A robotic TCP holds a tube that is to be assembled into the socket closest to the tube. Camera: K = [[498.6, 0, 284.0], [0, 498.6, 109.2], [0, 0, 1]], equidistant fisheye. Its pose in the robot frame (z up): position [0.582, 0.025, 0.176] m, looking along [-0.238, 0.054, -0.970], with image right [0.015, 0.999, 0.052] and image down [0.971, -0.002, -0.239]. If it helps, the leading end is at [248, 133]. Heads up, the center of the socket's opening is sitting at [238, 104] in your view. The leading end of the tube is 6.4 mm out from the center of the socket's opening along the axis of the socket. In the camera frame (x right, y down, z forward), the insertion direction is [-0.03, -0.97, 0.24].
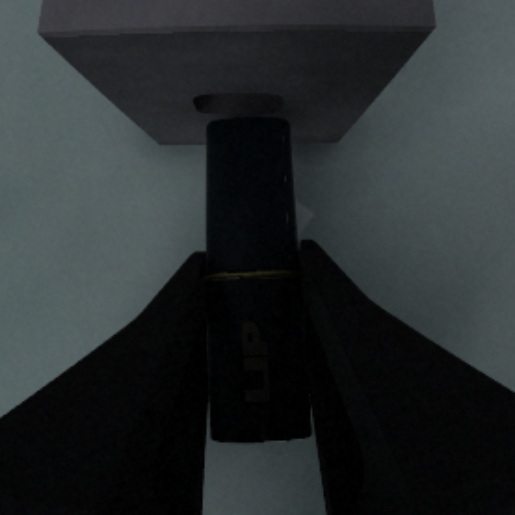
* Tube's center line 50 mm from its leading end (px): [256, 338]
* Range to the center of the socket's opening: 12.2 cm
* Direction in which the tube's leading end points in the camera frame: [-0.06, -0.87, 0.48]
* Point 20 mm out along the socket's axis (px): [239, 186]
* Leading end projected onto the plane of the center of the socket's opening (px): [248, 108]

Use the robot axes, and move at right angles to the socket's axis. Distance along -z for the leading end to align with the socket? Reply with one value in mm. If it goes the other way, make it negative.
-4.7

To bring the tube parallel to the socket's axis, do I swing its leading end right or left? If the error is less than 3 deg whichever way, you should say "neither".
neither

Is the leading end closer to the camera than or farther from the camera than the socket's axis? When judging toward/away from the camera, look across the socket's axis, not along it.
Farther

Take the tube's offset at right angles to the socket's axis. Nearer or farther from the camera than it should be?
farther

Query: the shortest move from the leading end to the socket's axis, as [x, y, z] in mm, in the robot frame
[0.0, -2.3, 4.7]

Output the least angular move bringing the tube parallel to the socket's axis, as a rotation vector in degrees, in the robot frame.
[0, 15, -1]

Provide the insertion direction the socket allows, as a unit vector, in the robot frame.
[-1.00, -0.01, 0.00]

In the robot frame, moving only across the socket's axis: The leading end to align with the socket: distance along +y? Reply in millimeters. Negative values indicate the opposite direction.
-2.3

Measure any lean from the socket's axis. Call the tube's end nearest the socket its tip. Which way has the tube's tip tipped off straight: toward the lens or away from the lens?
Away from the lens, by 15°.

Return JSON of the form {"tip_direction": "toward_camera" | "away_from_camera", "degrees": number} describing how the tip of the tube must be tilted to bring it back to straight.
{"tip_direction": "toward_camera", "degrees": 15}
